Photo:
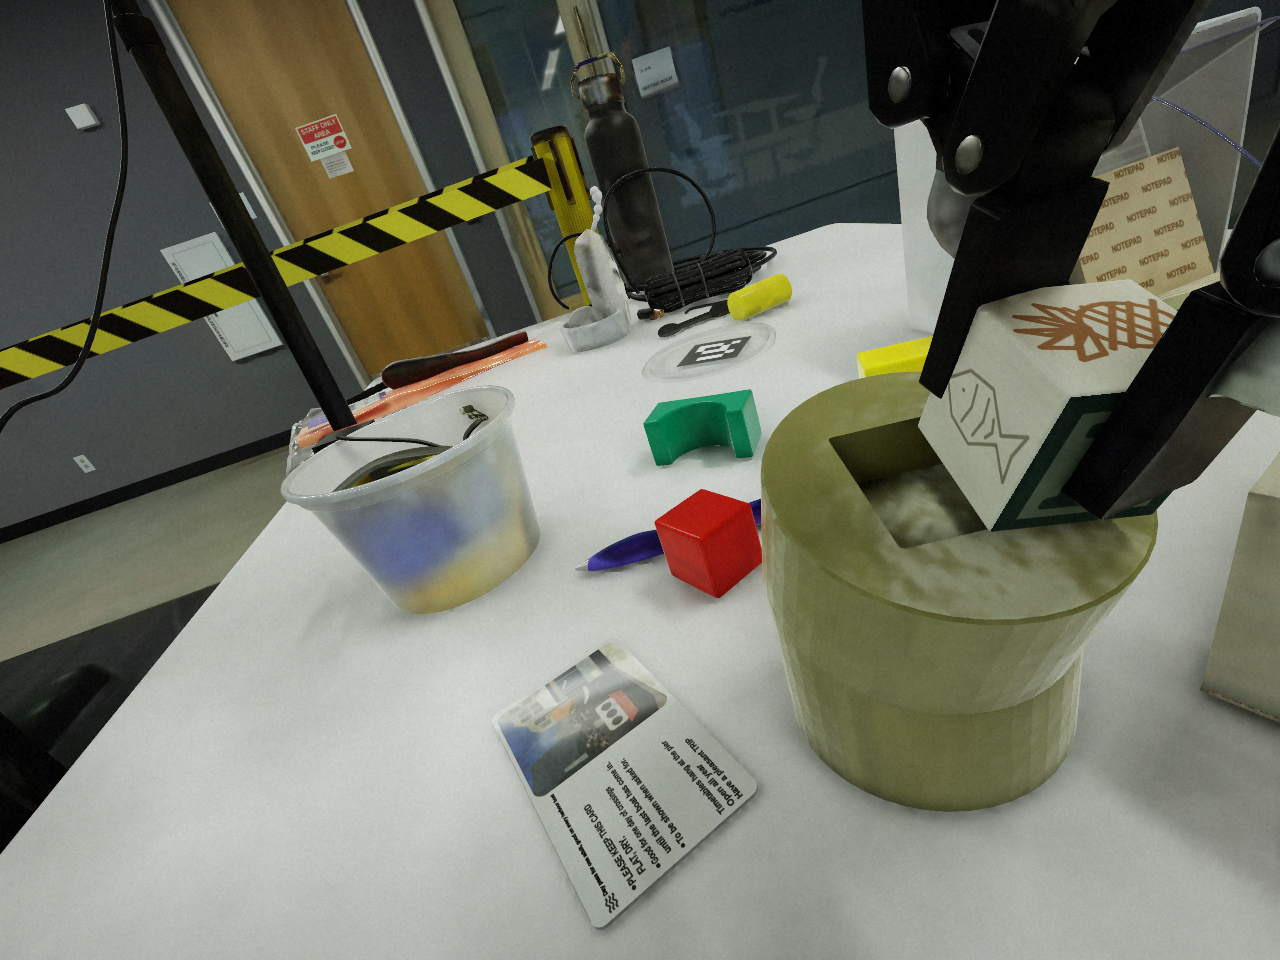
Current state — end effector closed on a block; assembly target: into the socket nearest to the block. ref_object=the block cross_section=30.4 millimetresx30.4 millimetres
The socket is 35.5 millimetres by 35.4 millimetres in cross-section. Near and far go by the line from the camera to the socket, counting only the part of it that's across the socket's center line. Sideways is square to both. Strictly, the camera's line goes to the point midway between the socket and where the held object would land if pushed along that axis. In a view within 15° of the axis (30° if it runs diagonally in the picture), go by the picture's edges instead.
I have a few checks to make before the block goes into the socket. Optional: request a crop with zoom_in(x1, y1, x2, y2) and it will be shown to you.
zoom_in(600, 110, 1280, 790)
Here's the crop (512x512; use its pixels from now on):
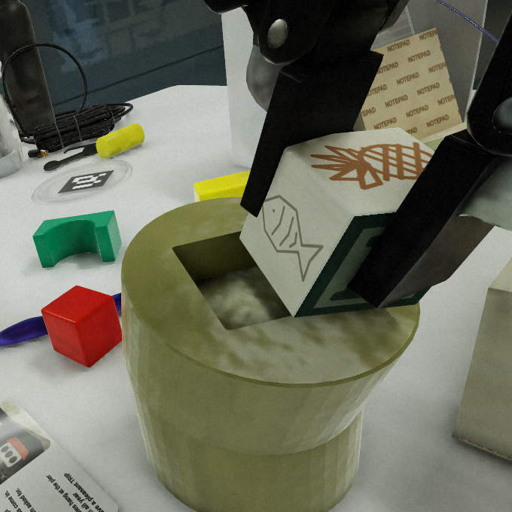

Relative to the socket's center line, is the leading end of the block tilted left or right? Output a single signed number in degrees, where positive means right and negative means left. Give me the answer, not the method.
-5.2

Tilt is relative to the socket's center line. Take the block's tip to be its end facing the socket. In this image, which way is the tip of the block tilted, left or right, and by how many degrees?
Left, 5.2 degrees

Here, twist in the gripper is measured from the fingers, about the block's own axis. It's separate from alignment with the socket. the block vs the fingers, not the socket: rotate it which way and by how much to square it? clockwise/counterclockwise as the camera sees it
counterclockwise, 14.9°

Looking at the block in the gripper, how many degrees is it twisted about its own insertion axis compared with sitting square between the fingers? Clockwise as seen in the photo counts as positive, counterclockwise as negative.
14.9°

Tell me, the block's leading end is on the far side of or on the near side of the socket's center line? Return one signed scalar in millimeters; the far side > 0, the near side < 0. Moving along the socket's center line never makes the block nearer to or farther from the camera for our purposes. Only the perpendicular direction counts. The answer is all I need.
0

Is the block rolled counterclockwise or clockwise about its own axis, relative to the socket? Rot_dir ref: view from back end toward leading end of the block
Clockwise

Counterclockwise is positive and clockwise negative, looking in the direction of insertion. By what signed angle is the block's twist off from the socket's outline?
-4.7°
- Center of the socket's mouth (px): (255, 271)
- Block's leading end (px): (319, 269)
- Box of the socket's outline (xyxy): [171, 222, 357, 331]
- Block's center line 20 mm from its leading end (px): (355, 206)
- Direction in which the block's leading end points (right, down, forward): [0.06, 0.70, 0.71]
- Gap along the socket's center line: 7 mm
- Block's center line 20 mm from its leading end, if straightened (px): (345, 206)
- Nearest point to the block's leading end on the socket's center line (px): (259, 254)
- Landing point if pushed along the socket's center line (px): (311, 286)
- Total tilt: 5.7°
